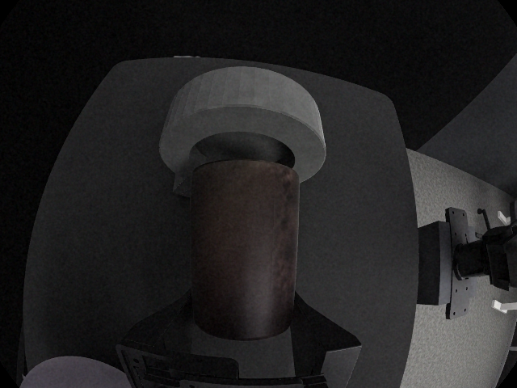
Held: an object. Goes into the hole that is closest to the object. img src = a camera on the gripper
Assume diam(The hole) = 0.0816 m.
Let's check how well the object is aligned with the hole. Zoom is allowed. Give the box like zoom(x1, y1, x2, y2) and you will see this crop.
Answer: zoom(130, 68, 450, 388)
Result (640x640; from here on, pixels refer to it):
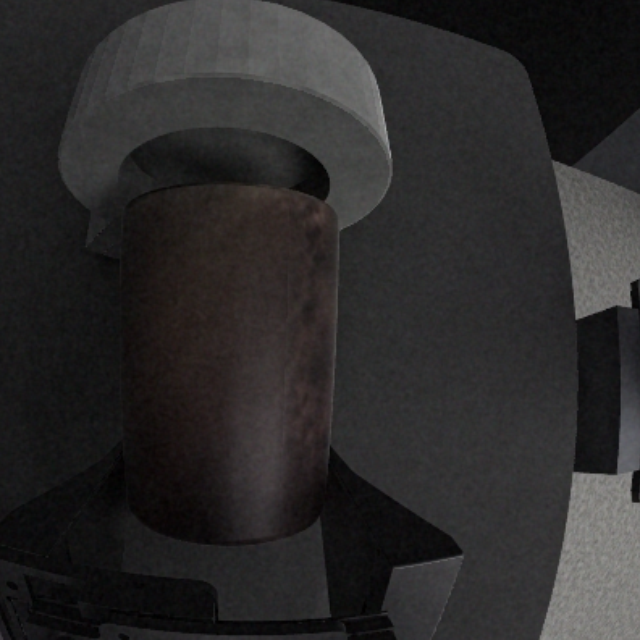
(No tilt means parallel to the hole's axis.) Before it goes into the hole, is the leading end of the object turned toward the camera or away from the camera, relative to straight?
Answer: toward
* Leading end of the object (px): (230, 221)
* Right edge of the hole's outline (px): (327, 196)
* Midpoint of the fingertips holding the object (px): (229, 451)
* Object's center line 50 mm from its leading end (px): (227, 356)
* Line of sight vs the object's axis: 73°
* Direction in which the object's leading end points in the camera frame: [0.01, -0.97, 0.22]
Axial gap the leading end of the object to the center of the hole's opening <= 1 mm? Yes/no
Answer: No
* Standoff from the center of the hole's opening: 1.21 cm
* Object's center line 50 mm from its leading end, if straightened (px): (225, 355)
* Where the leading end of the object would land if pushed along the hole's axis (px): (231, 193)
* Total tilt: 7°
